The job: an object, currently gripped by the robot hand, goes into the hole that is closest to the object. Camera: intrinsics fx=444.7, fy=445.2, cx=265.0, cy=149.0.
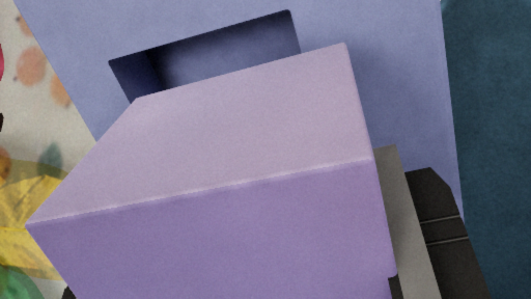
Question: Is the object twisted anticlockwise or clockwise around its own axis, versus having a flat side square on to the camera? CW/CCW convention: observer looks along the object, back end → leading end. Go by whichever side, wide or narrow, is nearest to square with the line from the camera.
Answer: anticlockwise
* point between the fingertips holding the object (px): (255, 215)
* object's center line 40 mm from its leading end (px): (248, 275)
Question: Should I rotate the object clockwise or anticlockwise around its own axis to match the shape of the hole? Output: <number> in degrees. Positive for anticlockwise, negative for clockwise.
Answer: 0
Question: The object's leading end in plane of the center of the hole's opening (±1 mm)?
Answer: no
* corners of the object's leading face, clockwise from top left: (135, 97), (345, 40), (384, 220), (208, 251)
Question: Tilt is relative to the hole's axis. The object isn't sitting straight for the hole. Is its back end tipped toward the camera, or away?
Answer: Toward
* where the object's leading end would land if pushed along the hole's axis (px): (273, 127)
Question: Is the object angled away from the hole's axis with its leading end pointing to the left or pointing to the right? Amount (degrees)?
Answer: left, 1 degree
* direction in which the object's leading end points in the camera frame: [0.08, -0.49, 0.87]
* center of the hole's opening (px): (226, 120)
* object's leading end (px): (266, 162)
